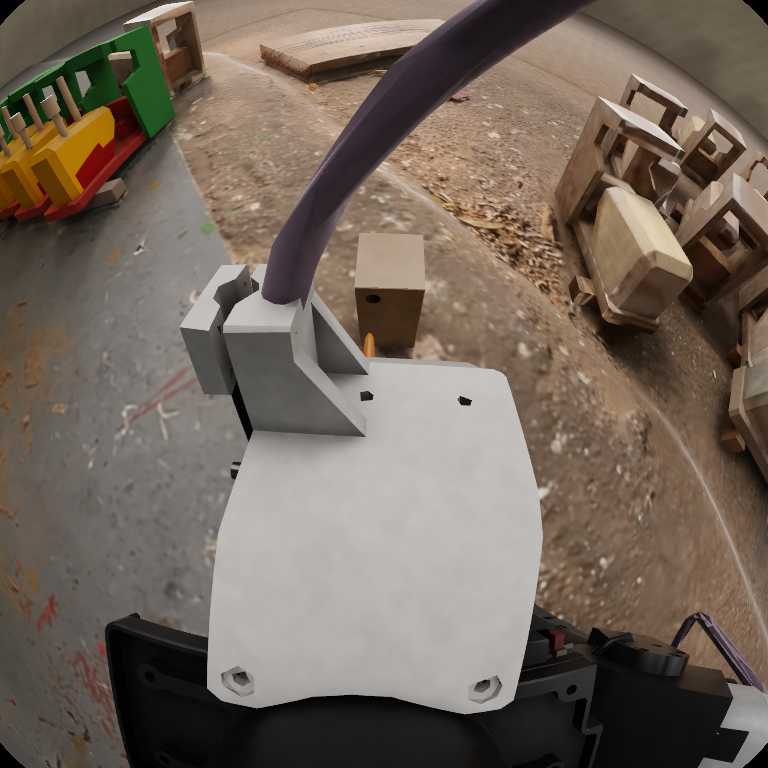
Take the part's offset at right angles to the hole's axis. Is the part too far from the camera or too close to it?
Too far from the camera, by 2 mm.
